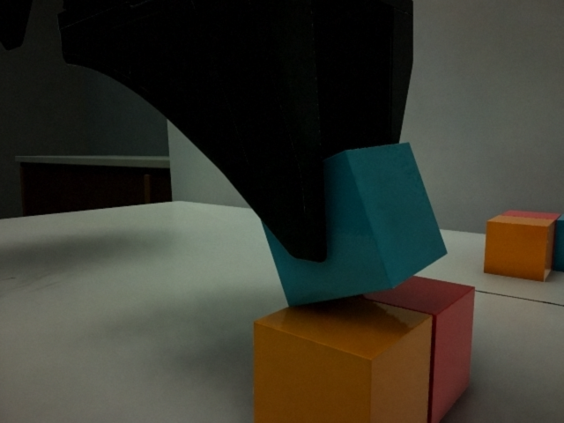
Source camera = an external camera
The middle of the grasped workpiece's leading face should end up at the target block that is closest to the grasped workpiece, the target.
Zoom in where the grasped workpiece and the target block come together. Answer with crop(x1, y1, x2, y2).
crop(200, 50, 530, 380)
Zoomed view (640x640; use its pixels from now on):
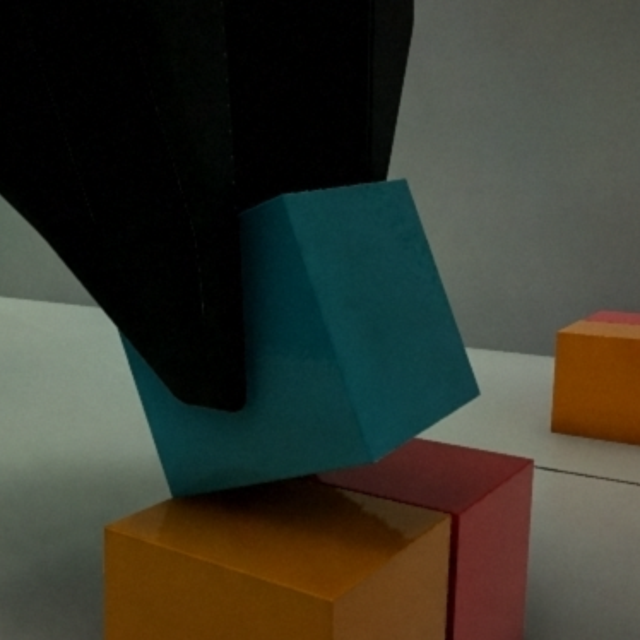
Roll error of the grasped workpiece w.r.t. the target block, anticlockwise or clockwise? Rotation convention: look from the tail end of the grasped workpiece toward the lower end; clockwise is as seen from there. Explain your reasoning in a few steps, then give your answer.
Across its lower end, its midline runs from [240, 464] to [433, 425]
Matched to the target block, that would run from [238, 465] to [435, 424]
So it's rolled about 2° clockwise
Final answer: clockwise
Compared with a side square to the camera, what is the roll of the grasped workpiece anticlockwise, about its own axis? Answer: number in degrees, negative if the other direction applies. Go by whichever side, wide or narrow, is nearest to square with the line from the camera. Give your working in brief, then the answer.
Across its lower end, its midline runs from [240, 464] to [433, 425]
Square to the camera, that would run from [217, 480] to [443, 411]
So it's rolled about 34° clockwise
Final answer: -34
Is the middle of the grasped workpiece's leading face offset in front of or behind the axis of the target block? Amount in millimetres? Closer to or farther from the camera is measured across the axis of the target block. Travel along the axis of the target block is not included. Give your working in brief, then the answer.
Lower end at [328, 446], target block at [280, 519]
Gap along the axis ≈ 8.4 mm
Pushed straight on, it lands at [326, 494]
Its miss has a component of 28.4 px away from the viewer
Scale that way ≈ 2.08 px/mm
Offset = 28.4 / 2.08 = 13.7 mm
Final answer: behind, 13.7 mm
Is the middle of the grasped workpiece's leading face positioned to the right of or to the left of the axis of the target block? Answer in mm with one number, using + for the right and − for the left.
+7.4
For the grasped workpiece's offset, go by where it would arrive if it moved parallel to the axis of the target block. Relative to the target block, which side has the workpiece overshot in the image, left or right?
Right
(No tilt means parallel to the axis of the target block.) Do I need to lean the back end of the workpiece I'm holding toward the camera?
Yes.
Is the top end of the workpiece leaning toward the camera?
No
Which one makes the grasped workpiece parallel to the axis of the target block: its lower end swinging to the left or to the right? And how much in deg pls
left, 20°
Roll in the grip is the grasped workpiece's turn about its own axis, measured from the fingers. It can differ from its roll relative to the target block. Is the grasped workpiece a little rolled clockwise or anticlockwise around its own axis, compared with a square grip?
clockwise
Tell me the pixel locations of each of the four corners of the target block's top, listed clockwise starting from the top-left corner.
[100, 525], [245, 465], [453, 514], [333, 601]
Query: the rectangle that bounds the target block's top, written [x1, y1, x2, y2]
[100, 465, 453, 601]
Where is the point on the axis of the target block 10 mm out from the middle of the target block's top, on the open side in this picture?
[282, 458]
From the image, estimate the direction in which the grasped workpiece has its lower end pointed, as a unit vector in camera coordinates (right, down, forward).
[0.31, 0.95, -0.05]
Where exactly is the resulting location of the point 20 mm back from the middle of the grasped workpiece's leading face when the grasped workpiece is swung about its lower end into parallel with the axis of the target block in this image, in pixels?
[331, 330]
